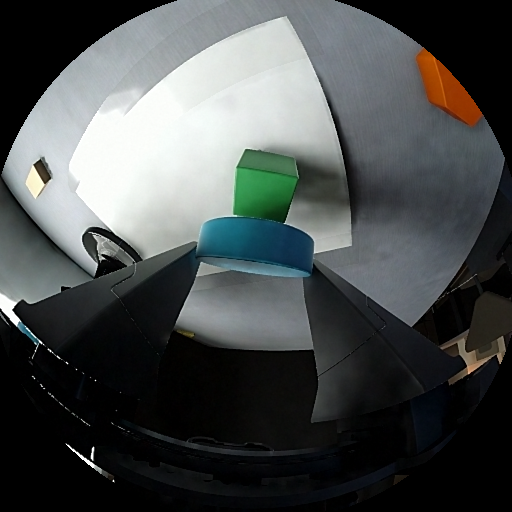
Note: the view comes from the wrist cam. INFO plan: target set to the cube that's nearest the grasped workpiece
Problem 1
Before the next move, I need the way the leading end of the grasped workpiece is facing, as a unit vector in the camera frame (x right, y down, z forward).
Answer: [0.14, -0.98, 0.16]
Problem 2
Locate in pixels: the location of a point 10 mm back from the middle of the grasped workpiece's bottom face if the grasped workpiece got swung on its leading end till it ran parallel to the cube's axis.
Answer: (255, 254)
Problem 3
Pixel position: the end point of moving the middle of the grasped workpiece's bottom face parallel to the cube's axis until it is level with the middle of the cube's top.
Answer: (259, 220)
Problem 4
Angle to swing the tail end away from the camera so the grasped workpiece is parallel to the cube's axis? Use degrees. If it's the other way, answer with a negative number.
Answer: -28.9
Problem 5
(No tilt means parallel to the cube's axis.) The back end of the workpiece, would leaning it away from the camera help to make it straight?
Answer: No
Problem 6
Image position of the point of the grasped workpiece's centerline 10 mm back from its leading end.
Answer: (254, 259)
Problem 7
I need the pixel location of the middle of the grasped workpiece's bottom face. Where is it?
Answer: (257, 238)
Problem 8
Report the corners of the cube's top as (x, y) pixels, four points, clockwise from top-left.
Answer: (235, 166), (300, 177), (285, 224), (231, 215)
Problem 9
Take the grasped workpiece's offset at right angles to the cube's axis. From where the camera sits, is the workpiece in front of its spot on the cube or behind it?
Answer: behind
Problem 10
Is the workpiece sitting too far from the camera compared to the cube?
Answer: Yes
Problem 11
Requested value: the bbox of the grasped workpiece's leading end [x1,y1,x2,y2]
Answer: [201, 215, 314, 251]
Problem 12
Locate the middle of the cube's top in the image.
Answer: (262, 197)
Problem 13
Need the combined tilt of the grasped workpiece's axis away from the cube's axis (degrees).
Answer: 29.0 deg
